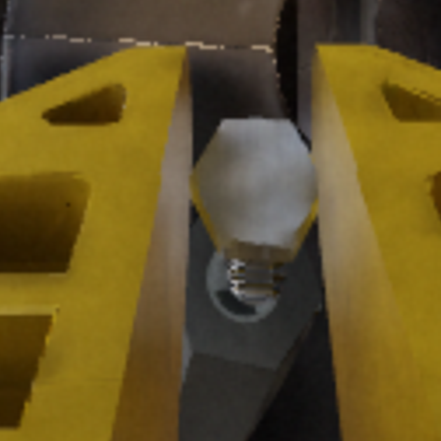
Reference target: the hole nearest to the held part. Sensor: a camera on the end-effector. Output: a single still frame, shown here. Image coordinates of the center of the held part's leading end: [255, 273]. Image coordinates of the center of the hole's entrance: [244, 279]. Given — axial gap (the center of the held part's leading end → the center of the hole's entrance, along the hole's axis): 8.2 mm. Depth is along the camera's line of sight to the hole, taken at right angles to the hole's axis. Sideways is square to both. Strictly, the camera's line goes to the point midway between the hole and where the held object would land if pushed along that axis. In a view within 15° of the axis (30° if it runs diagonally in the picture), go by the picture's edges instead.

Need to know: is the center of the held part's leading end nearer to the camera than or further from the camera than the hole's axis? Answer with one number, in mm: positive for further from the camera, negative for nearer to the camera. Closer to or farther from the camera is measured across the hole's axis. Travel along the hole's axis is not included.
-1.7
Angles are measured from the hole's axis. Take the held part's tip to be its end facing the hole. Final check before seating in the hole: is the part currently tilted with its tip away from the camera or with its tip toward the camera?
It is tilted with its tip 3° away from the camera.
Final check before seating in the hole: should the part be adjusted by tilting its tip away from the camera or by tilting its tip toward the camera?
It should be adjusted by tilting its tip 3° toward the camera.
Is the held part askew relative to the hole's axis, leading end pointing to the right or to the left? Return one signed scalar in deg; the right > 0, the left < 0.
6
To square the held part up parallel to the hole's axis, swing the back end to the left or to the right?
right
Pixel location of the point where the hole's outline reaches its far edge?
[255, 246]
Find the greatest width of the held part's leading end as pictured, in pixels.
68 px
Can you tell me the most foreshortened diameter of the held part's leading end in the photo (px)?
60 px
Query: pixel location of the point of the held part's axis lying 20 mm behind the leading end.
[256, 196]
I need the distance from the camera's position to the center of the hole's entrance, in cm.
13.2 cm
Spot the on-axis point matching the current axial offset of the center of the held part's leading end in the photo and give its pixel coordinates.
[253, 251]
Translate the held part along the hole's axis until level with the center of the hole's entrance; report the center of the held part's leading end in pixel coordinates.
[245, 300]
